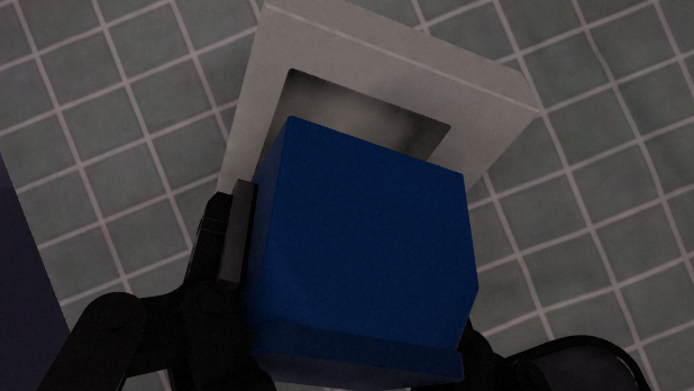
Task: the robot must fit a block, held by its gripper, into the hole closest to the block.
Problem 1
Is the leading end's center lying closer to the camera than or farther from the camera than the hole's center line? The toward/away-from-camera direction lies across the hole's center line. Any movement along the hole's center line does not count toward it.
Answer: closer

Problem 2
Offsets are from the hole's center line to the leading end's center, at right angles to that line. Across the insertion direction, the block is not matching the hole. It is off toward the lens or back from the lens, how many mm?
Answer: Toward the lens, 5 mm.

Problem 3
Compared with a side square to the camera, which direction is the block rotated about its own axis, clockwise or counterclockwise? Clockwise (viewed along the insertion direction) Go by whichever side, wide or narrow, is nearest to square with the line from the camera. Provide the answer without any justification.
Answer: clockwise

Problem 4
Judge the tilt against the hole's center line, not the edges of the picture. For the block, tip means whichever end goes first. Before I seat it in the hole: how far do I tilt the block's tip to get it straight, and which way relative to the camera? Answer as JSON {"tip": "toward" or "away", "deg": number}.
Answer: {"tip": "away", "deg": 13}

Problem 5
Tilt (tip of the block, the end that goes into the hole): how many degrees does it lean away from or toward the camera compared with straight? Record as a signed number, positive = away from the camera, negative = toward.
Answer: -13°

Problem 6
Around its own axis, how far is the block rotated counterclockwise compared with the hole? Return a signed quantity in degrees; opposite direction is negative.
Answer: -5

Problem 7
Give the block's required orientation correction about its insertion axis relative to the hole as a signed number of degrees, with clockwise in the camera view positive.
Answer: -5°

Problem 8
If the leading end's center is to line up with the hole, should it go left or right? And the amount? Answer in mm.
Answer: 0 mm

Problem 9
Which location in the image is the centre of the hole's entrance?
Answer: [342, 157]

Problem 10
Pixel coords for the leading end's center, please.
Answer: [340, 190]

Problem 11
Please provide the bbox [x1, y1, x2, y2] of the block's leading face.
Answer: [237, 113, 465, 238]

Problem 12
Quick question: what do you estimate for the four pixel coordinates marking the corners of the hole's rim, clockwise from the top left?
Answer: [289, 66], [452, 125], [380, 222], [249, 184]

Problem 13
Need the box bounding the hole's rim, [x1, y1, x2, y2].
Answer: [249, 66, 452, 222]

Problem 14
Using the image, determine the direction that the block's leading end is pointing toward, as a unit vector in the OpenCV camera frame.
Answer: [0.06, -0.82, 0.57]

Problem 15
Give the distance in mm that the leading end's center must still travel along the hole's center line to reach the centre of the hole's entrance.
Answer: 22 mm

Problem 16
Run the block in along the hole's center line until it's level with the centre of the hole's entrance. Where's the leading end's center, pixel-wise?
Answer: [343, 149]

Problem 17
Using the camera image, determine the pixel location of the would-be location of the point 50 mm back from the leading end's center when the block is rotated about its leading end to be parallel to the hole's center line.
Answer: [330, 324]

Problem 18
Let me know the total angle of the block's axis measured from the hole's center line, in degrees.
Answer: 13 degrees
